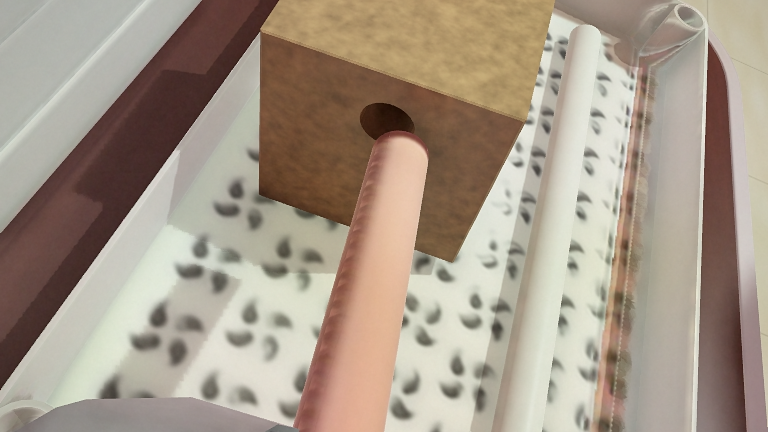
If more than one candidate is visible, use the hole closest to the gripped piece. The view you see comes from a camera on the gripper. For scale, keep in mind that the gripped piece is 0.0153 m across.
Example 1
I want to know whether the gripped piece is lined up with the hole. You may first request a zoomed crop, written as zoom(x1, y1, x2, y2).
zoom(270, 110, 530, 370)
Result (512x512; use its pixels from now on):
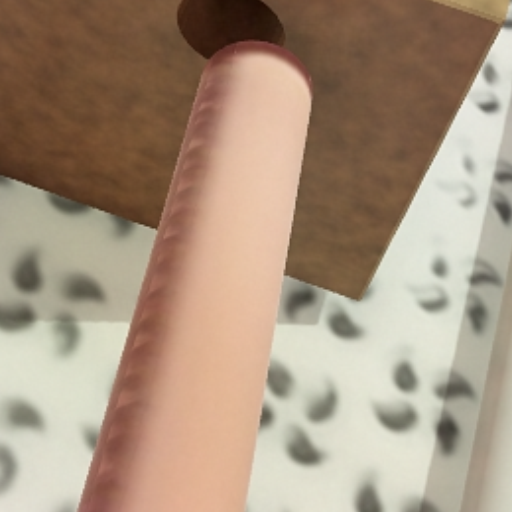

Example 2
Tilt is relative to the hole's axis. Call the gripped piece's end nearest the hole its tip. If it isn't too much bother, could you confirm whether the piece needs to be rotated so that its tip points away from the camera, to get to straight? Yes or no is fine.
No

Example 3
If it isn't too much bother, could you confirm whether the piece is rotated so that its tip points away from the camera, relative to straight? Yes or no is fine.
Yes

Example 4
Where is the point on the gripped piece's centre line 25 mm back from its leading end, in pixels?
(230, 204)

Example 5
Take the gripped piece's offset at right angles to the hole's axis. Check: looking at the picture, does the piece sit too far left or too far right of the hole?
Too far right

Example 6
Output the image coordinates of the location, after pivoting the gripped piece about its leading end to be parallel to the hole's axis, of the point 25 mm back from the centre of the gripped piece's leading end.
(201, 231)

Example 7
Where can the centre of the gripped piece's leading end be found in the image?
(256, 88)

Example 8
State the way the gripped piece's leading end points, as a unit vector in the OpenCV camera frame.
[0.15, -0.64, 0.76]

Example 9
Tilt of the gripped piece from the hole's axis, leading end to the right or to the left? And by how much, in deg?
left, 4°

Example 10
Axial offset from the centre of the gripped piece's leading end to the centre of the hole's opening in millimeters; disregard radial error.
12.5 mm

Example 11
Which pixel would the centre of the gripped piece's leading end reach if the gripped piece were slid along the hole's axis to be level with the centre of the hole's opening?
(280, 26)

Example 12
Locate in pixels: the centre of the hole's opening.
(230, 29)

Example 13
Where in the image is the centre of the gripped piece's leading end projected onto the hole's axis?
(204, 90)

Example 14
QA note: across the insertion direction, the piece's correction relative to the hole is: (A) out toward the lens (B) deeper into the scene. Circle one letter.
B

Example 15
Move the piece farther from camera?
Yes
